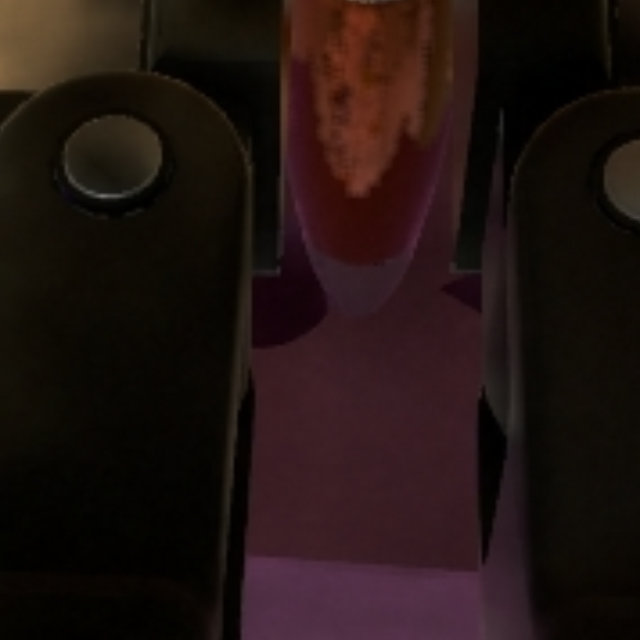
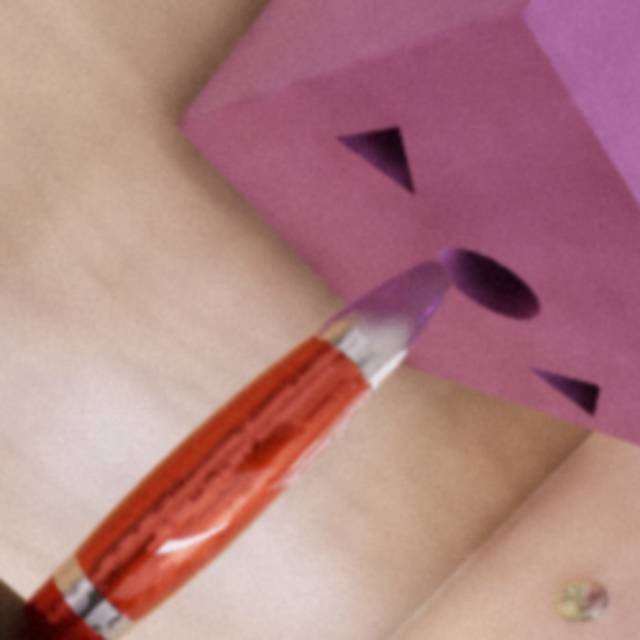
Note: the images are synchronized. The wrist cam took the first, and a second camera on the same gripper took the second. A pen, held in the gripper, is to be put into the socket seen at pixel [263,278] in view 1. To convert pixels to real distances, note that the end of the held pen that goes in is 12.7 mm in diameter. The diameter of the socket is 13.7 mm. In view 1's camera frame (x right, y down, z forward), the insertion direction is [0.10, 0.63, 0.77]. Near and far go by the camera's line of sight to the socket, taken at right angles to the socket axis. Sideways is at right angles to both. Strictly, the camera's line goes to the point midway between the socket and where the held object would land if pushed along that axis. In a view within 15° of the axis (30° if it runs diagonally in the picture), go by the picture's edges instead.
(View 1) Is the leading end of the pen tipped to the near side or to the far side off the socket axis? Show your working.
Leading end at (357, 298)
30 mm back along its center line: (366, 113)
If it were straight, that would be at (321, 109)
The difference has a component of 12.2 px to the near side
At about 11.18 px/mm, that's 12.2 / 11.18 = 1.1 mm
Its back end leans asin(1.1 / 30) = 2° that way, so its leading end points to the far side
Answer: Far side
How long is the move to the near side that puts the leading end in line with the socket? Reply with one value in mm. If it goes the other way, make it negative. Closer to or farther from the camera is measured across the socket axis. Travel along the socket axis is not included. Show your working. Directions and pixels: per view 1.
View 1: leading end at (357, 298), socket at (263, 278)
View 2: leading end at (439, 271), socket at (486, 284)
Let g be the gap along the axis, d the offset away from view 1's camera, and s the offset to the right in view 1
s ≈ 7.7 mm
In view 1 it looks -3.7 mm out along the axis: 0.49 g + 0.87 d - 0.03 s = -3.7
In view 2 it looks 1.4 mm out along the axis: 0.93 g + 0.34 d - 0.13 s = 1.4
Solving: g = 5.1 mm, d = -6.9 mm
Answer: -6.9
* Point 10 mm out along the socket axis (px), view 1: (249, 222)
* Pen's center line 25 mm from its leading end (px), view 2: (276, 425)
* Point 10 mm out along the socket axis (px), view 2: (428, 348)
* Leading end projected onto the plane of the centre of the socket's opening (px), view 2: (471, 235)
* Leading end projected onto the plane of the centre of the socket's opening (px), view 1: (362, 325)
